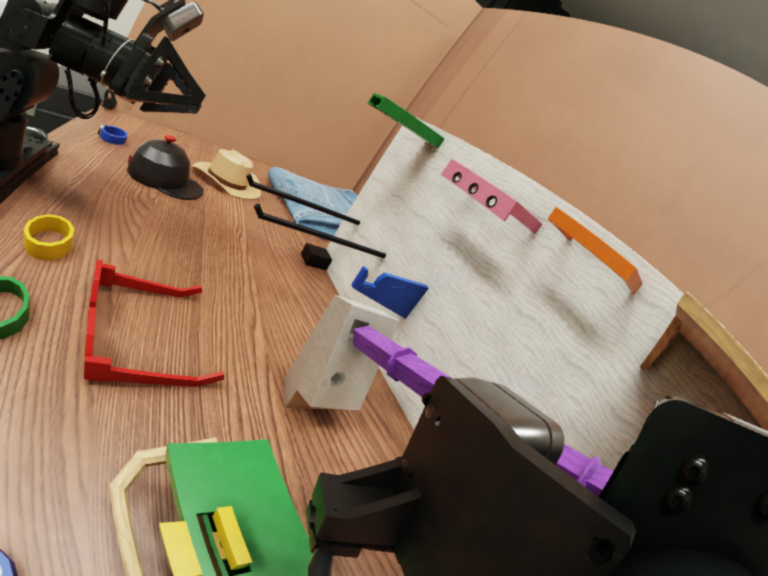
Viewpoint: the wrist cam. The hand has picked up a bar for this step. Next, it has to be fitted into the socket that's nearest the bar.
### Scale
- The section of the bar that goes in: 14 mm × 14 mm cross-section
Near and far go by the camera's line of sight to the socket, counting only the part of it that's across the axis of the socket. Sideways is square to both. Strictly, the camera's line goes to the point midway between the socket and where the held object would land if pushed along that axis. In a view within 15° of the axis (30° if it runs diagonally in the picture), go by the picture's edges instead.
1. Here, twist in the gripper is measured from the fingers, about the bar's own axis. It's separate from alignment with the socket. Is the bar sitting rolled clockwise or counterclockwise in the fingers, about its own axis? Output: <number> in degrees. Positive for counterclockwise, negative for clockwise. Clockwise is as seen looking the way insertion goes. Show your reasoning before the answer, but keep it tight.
Across its leading end, its midline runs from (361,327) to (361,343)
Square in the fingers, that would run from (363,327) to (358,343)
So it's rolled about 22° counterclockwise
=> 22

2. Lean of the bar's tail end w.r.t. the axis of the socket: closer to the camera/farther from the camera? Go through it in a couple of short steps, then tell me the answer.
If it were straight, the bar would be seen about 41° from end-on
It's seen about 37° from end-on
Its tail end leans 41 - 37 = 4° closer to the camera, so its leading end points farther from the camera
=> Closer

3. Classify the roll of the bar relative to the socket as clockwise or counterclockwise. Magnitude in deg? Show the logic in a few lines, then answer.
Across its leading end, its midline runs from (361,327) to (361,343)
Matched to the socket, that would run from (364,327) to (357,343)
So it's rolled about 26° counterclockwise
=> Counterclockwise, 26°
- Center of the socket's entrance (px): (358,330)
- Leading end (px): (361,335)
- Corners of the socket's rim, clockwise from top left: (355,319), (369,323), (362,340), (347,336)
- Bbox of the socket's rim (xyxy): [347, 319, 369, 340]
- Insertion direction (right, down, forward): [-0.59, -0.27, 0.76]
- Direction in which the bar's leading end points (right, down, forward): [-0.55, -0.24, 0.80]
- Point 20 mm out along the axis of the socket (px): (373,339)
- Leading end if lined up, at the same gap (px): (360,331)
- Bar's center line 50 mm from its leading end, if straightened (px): (401,362)
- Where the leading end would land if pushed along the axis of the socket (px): (358,333)
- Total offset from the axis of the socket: 3.4 mm
